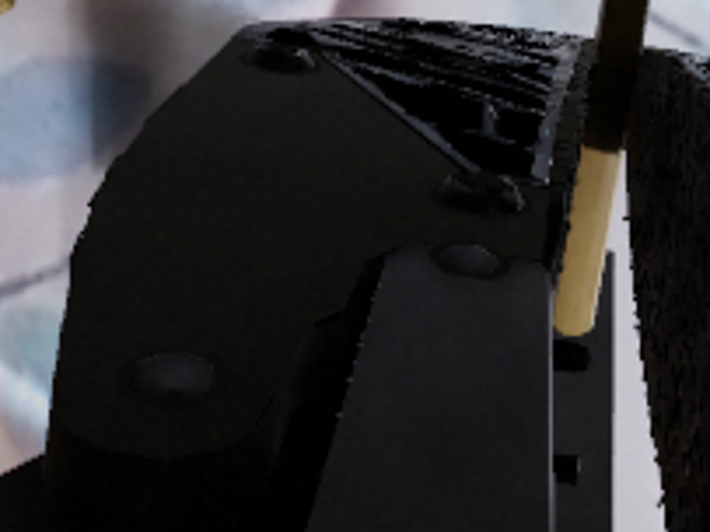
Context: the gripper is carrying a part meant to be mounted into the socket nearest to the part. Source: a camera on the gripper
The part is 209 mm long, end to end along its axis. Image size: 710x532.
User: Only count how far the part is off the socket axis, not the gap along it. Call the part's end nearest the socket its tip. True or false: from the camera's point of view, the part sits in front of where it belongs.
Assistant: True
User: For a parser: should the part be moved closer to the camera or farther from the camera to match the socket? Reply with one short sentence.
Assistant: It should be moved farther from the camera.
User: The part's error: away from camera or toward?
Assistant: Toward the camera.
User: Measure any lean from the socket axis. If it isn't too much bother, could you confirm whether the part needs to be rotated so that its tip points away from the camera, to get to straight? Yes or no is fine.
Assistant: Yes
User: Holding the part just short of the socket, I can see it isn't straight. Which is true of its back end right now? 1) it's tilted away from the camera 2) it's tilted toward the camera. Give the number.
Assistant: 1
